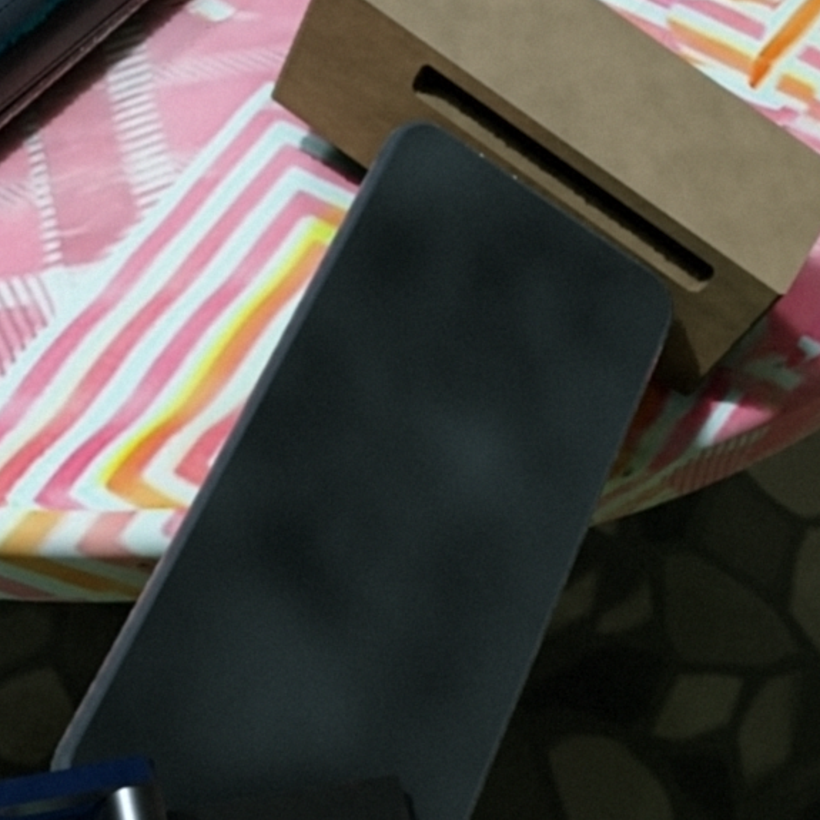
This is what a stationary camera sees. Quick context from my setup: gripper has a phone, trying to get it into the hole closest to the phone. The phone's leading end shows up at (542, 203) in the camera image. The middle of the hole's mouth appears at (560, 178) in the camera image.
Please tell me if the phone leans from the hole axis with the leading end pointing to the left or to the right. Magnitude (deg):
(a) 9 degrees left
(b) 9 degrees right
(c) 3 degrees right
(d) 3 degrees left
a
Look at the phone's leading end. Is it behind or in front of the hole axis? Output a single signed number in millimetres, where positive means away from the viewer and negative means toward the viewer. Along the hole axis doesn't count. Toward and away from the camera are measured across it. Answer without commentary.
0
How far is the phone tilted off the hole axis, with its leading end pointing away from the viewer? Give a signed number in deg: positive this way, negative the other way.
0
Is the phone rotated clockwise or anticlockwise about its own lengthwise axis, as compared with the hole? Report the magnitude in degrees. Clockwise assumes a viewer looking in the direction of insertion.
clockwise, 11 degrees
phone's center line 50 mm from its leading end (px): (455, 387)
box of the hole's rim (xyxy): [408, 60, 719, 296]
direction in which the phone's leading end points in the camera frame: [0.40, -0.68, 0.61]
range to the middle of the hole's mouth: 48.4 cm
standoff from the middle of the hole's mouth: 8 mm
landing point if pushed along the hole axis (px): (560, 178)
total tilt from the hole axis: 9 degrees
